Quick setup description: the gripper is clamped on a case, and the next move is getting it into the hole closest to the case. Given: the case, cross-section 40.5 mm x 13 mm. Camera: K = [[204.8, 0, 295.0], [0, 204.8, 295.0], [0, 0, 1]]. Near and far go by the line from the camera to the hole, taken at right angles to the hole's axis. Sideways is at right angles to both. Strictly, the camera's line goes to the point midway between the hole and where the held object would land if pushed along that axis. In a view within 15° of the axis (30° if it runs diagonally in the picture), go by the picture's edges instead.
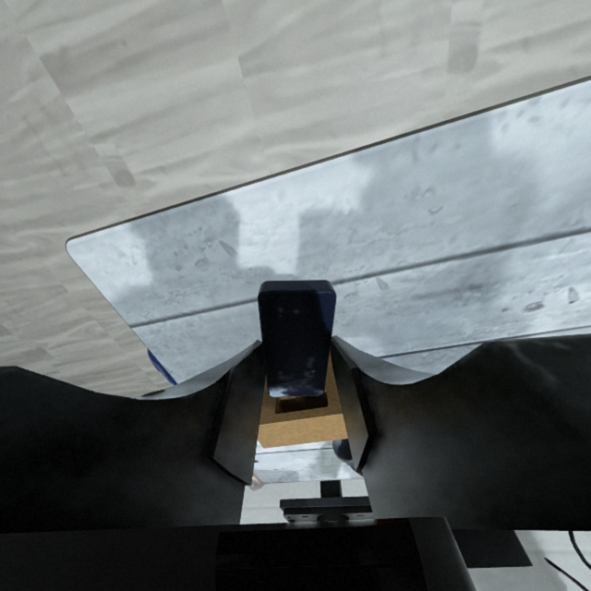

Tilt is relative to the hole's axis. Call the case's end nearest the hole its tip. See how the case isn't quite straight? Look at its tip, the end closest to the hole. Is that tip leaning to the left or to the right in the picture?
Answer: Left
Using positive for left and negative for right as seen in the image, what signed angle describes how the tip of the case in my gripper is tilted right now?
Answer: 14°
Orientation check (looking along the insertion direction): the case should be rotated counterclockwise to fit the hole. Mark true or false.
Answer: False
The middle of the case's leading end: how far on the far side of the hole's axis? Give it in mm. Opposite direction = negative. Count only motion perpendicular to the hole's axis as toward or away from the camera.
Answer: 0.1
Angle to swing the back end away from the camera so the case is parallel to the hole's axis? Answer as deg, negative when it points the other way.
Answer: 6
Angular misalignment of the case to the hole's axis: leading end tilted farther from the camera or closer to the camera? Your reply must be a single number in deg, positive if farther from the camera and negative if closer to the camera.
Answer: 6
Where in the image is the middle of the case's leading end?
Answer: (295, 389)
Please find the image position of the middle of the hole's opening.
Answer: (300, 401)
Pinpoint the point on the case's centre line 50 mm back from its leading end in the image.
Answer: (296, 337)
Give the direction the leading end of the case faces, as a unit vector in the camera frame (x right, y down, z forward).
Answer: [0.00, 0.86, 0.51]
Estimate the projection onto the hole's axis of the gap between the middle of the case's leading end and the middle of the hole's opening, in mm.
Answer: 15.5 mm
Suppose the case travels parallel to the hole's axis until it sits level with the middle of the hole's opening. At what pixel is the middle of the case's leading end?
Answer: (301, 401)
